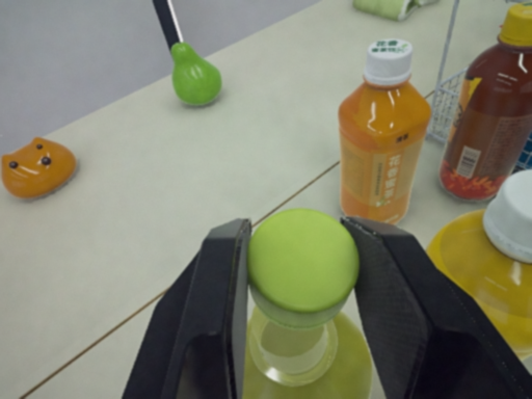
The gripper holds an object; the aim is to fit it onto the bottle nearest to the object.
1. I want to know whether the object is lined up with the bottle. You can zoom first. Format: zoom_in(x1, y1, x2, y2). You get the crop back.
zoom_in(220, 219, 400, 399)
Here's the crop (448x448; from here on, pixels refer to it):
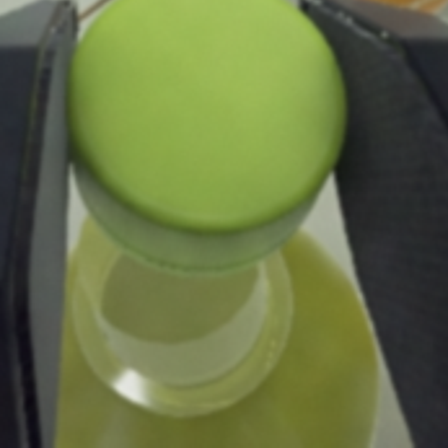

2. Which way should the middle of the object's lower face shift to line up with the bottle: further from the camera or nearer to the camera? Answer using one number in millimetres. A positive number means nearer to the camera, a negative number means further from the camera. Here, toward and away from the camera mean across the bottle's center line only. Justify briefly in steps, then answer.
Bottom at x=194, y=149, bottle at x=168, y=246
Gap along the axis ≈ 15.7 mm
Pushed straight on, it lands at x=204, y=209
Its miss has a component of 28.4 px further from the camera
Scale that way ≈ 7.29 px/mm
Offset = 28.4 / 7.29 = 3.9 mm
Answer: +3.9

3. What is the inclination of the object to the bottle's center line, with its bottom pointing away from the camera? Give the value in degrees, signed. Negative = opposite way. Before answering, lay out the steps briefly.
Bottom at x=194, y=149
10 mm back along its center line: x=200, y=117
If it were straight, that would be at x=185, y=104
The difference has a component of 15.2 px nearer to the camera
At about 7.86 px/mm, that's 15.2 / 7.86 = 1.9 mm
Its tail end leans asin(1.9 / 10) = 11° that way, so its bottom points further from the camera
Answer: +11

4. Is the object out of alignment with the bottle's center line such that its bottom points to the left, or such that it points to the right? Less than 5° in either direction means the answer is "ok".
Left

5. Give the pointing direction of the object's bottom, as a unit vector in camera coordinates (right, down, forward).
[0.02, 0.55, 0.84]

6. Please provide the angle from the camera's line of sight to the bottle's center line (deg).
24
